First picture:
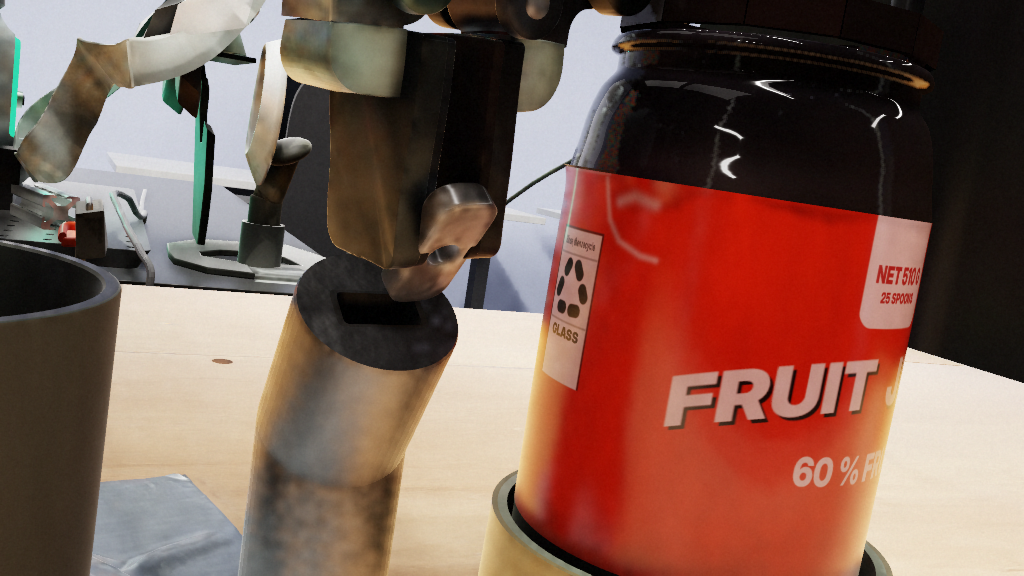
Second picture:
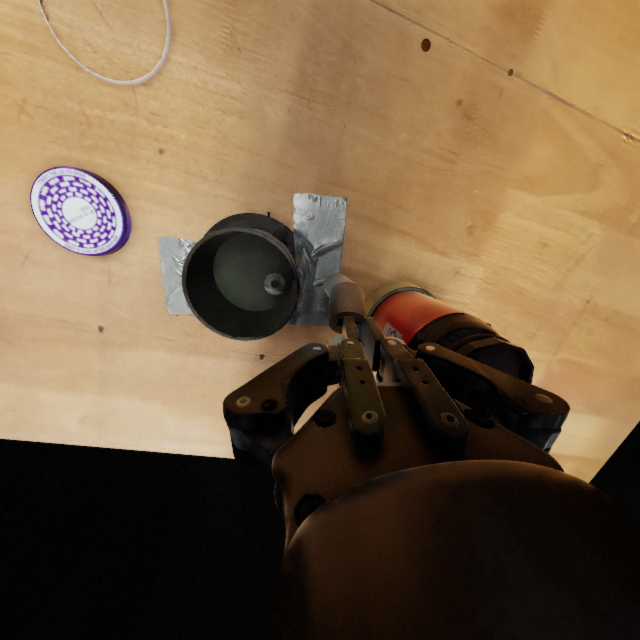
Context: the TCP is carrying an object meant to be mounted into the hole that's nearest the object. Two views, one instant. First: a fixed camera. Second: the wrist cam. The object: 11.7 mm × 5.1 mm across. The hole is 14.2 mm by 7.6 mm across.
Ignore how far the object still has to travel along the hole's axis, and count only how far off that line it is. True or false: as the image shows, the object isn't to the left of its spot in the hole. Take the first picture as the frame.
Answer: True

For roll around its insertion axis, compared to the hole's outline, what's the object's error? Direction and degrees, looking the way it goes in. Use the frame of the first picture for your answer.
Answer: Counterclockwise 12°

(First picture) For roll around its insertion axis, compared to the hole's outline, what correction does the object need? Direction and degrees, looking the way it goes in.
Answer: Clockwise 12°

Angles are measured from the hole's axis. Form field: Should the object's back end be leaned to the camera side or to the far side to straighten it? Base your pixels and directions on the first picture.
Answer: The back end should be leaned 6° to the far side.

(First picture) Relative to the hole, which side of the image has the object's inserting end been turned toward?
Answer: Left

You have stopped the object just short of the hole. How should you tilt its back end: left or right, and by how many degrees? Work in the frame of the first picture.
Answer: Left, 8°

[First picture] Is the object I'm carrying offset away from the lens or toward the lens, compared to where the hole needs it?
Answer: It's offset away from the lens.

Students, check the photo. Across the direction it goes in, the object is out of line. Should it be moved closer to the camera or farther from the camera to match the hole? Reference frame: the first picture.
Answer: Closer

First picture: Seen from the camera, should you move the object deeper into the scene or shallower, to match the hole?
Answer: Shallower
